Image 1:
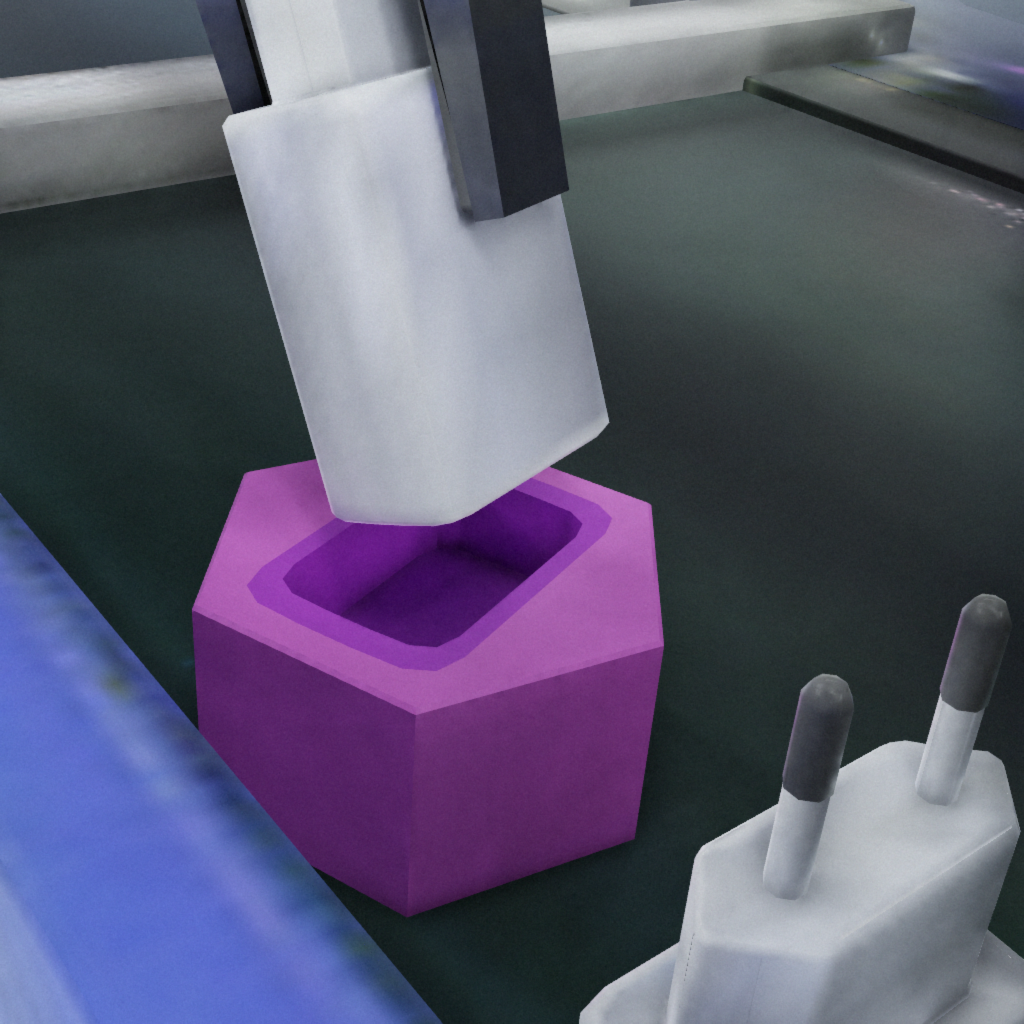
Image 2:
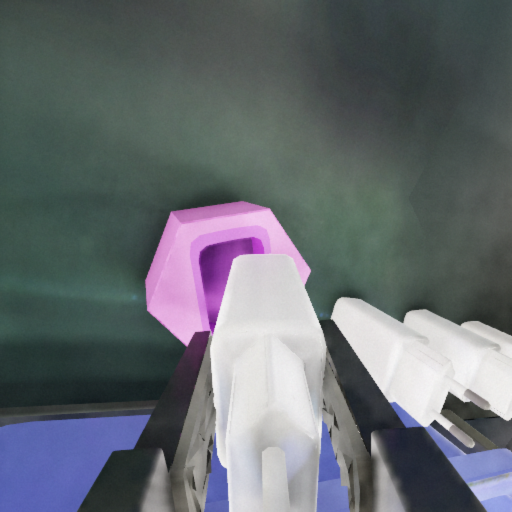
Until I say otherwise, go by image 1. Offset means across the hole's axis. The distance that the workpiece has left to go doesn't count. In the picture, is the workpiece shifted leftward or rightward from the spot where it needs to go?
It's shifted rightward.
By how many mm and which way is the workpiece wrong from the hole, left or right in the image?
5 mm right
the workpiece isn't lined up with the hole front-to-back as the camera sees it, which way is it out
forward, toward the camera
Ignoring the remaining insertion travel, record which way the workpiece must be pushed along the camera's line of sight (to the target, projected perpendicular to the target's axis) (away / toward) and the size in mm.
Away, 4 mm
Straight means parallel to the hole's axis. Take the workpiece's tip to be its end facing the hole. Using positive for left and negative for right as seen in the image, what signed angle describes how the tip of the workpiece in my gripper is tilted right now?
-17°
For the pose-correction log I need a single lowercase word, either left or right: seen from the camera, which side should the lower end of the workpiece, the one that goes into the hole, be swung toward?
left
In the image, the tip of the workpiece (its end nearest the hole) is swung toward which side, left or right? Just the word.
right
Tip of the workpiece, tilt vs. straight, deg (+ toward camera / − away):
13°
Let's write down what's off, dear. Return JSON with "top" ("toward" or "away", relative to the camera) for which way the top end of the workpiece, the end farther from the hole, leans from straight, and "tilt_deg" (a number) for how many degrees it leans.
{"top": "away", "tilt_deg": 13}
